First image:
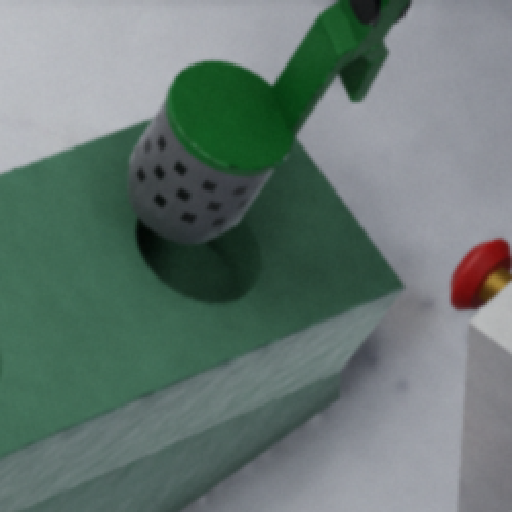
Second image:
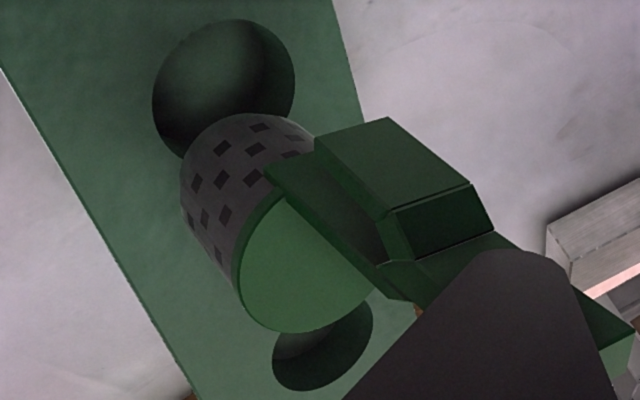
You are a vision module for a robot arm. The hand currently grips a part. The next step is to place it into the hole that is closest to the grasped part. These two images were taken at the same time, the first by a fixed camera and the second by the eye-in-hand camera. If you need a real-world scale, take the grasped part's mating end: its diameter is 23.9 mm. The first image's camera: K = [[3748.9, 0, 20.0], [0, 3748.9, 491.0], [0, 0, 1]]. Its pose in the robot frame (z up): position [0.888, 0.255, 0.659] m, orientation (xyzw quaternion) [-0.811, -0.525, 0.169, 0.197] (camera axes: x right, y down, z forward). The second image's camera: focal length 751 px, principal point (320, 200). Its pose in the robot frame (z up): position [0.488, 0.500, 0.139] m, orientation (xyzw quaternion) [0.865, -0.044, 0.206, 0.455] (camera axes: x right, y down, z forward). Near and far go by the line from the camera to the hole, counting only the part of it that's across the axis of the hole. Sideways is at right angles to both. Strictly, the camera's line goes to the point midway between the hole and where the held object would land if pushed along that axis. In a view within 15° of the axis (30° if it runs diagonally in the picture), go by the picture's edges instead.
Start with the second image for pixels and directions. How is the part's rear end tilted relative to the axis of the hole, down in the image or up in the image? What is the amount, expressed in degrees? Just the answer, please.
down, 1°
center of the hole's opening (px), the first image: (199, 246)
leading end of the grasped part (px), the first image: (176, 201)
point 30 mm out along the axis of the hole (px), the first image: (261, 155)
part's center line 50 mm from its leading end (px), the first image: (281, 38)
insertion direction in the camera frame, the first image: [-0.35, 0.51, 0.78]
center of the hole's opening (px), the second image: (227, 96)
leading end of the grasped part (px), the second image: (237, 171)
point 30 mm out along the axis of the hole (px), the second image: (317, 168)
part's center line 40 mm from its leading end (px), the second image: (374, 307)
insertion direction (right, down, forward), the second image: [-0.51, -0.44, 0.74]
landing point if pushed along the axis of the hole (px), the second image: (211, 146)
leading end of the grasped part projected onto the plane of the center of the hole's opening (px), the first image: (155, 233)

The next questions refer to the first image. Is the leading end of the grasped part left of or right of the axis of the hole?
left

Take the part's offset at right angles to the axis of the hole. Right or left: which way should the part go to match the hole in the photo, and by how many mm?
Right, 8.4 mm
